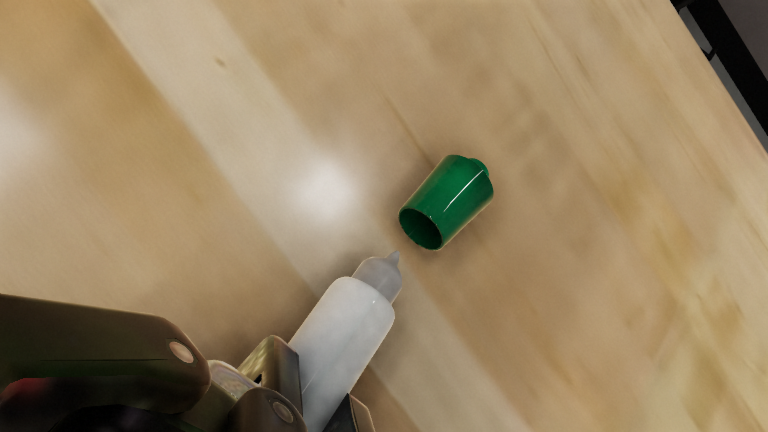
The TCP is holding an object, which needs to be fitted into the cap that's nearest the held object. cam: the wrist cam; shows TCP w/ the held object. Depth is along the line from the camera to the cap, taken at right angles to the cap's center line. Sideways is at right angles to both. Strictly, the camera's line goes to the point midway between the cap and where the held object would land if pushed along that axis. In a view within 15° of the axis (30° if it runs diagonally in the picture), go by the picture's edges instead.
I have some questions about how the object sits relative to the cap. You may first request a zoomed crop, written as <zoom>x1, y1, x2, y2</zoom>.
<zoom>240, 150, 470, 380</zoom>
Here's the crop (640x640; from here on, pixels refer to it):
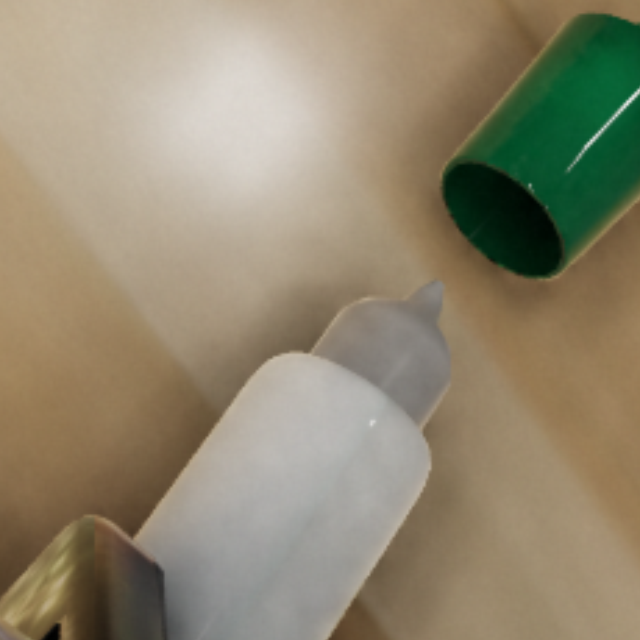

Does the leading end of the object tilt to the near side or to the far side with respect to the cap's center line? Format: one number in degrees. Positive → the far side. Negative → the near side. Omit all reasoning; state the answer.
-1

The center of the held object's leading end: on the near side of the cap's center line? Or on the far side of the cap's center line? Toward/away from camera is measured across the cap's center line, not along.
Near side

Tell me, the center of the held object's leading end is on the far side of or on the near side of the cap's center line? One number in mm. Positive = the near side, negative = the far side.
1.7

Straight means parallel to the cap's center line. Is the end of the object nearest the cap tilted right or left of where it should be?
left

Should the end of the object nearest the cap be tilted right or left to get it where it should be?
right

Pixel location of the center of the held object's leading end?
x=439, y=283

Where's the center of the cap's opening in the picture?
x=502, y=220

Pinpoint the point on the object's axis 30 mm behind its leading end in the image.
x=256, y=550

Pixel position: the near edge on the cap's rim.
x=529, y=191

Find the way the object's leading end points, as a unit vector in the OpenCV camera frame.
[0.51, -0.71, 0.48]

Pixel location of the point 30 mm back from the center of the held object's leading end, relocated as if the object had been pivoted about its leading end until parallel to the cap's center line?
x=218, y=515

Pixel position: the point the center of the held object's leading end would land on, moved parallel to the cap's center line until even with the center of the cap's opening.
x=506, y=211

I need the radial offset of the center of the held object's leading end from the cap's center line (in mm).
1.7 mm
